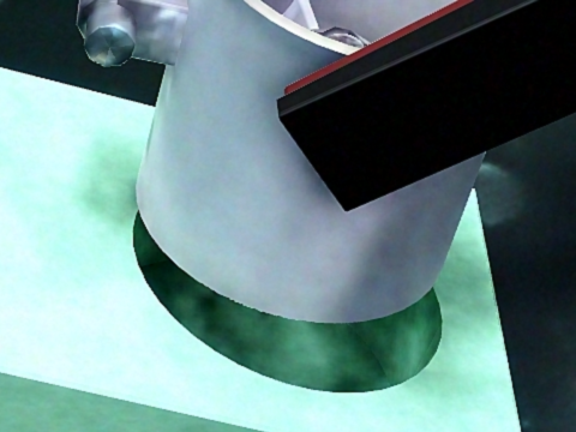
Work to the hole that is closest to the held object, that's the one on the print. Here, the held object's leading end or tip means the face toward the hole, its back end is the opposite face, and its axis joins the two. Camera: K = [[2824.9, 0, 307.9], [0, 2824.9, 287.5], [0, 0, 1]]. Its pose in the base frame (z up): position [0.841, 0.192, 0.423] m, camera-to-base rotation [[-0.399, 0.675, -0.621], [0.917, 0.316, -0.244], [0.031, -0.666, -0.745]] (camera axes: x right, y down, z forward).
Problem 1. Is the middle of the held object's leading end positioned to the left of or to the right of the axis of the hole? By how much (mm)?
4.0 mm left
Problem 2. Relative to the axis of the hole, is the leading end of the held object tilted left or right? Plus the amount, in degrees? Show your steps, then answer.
Leading end at (291, 218)
30 mm back along its center line: (333, 82)
If it were straight, that would be at (352, 87)
The difference has a component of 18.9 px left
At about 5.91 px/mm, that's 18.9 / 5.91 = 3.2 mm
Its back end leans asin(3.2 / 30) = 6° that way, so its leading end points right
=> 6 deg right
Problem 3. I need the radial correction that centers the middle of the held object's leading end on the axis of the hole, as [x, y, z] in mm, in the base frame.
[8.4, 5.2, 1.1]
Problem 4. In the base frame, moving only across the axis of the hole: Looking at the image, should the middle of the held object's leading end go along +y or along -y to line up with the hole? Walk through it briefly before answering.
Move right ≈ 4.0 mm, along [-0.08, 0.96, -0.27]
Move to the far side ≈ -9.0 mm, along [-0.96, -0.15, -0.24]
y: 4.0 × 0.96 + -9.0 × -0.15 = 5.2 mm
=> +y
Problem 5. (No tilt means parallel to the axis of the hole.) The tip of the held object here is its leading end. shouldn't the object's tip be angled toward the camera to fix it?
yes
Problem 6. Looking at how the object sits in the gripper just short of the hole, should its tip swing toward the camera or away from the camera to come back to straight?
Its tip should swing 2° toward the camera.
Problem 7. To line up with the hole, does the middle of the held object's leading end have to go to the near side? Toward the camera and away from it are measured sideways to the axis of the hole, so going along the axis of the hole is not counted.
Yes
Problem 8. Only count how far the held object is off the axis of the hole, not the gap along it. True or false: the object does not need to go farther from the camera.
True
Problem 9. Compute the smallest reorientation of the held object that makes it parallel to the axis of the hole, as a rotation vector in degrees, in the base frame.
[-6, -3, -1]
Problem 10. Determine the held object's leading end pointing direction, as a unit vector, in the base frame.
[0.22, -0.14, -0.96]
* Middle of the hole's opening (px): (289, 276)
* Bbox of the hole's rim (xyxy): [133, 167, 441, 392]
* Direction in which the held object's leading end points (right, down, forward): [-0.25, 0.75, 0.61]
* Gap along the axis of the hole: 4.9 mm
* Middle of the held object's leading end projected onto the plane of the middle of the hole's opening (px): (281, 239)
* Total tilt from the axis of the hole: 6 deg
